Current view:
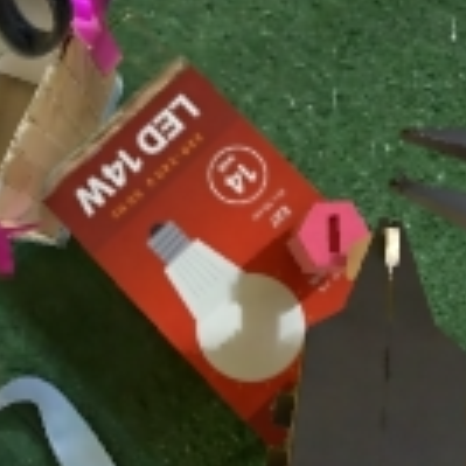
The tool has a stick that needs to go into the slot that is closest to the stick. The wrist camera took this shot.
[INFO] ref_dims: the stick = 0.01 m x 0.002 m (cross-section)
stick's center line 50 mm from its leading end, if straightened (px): x=379, y=250

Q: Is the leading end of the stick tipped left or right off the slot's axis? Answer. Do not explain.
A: right
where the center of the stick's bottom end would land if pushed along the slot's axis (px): x=349, y=262
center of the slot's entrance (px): x=333, y=233
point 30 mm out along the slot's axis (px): x=347, y=224
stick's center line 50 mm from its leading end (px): x=362, y=260

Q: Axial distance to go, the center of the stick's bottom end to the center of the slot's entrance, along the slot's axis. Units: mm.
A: Hard to tell from nearly end-on: probably 0 to 12 mm. A side view would help.
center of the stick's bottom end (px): x=350, y=261

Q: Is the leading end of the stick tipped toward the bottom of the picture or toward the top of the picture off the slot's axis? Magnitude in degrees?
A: up, 3°

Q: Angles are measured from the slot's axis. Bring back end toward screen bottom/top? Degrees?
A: Toward screen top, 3°

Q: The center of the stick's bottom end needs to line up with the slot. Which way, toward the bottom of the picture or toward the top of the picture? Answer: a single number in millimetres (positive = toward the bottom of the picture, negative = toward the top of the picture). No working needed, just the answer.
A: -8.6

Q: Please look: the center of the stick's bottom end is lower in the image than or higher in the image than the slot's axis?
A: lower
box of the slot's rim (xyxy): [327, 214, 339, 252]

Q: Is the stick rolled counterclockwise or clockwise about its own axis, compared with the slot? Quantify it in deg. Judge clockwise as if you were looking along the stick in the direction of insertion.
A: clockwise, 7°
